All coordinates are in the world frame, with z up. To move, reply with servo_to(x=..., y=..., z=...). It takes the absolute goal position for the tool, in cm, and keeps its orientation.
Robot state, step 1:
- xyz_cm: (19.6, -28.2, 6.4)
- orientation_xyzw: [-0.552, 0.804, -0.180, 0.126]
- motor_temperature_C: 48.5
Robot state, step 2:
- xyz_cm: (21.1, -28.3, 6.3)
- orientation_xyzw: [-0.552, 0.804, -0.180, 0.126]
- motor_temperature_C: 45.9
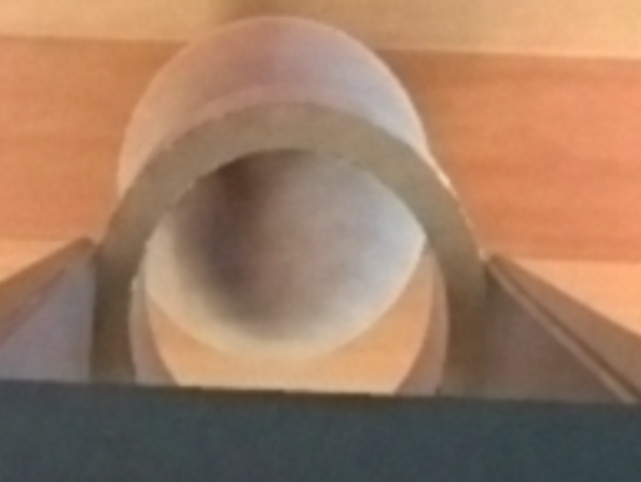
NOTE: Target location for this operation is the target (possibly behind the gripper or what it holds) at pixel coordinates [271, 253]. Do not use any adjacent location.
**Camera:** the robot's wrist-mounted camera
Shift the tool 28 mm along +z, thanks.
servo_to(x=21.1, y=-28.3, z=9.1)
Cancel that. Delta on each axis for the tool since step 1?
(1.5, -0.1, -0.1)
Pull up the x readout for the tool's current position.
21.1
